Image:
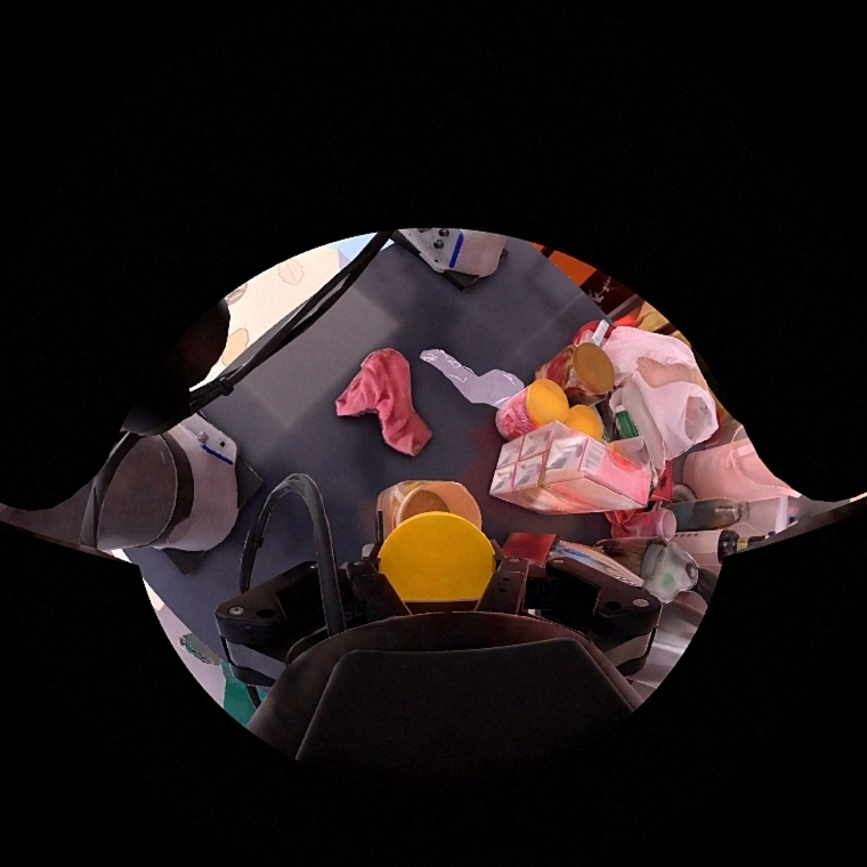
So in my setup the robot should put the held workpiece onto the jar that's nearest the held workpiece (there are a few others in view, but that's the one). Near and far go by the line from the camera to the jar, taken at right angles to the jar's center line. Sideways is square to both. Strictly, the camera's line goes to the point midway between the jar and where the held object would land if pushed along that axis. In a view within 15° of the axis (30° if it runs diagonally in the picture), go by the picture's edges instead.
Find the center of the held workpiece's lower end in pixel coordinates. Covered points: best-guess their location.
(436, 566)
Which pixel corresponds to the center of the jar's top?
(442, 523)
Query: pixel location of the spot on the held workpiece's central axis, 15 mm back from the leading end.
(437, 574)
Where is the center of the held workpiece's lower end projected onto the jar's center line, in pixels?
(458, 525)
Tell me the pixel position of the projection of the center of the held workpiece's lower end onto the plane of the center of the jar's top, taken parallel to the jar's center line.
(422, 559)
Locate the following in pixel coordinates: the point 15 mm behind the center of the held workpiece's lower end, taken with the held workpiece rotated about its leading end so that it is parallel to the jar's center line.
(445, 571)
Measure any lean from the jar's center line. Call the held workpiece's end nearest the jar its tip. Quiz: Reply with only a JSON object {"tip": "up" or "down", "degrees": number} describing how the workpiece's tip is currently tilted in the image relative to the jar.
{"tip": "up", "degrees": 9}
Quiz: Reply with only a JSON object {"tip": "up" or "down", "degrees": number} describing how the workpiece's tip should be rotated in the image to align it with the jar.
{"tip": "down", "degrees": 9}
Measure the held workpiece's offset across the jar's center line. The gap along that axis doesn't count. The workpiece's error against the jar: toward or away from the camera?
Toward
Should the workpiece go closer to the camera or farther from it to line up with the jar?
Farther
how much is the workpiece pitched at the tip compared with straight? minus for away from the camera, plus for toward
-13°
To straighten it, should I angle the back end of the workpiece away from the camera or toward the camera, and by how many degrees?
Away from the camera, 13 degrees
